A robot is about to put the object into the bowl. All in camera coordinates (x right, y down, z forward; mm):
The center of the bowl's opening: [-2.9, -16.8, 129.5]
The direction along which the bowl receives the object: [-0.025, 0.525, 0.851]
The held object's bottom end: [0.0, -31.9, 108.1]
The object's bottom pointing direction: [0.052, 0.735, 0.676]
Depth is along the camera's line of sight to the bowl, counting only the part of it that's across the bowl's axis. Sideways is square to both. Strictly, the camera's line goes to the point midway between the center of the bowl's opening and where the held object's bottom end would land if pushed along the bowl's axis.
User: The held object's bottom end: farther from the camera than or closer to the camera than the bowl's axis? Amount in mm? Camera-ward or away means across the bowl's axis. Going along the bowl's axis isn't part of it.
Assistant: Farther, 1.6 mm
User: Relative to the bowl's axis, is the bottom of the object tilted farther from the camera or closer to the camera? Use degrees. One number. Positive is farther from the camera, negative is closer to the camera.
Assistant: -16
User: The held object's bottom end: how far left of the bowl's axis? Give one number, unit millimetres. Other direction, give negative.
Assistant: -2.1
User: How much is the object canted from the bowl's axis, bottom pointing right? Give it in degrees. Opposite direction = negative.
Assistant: 5
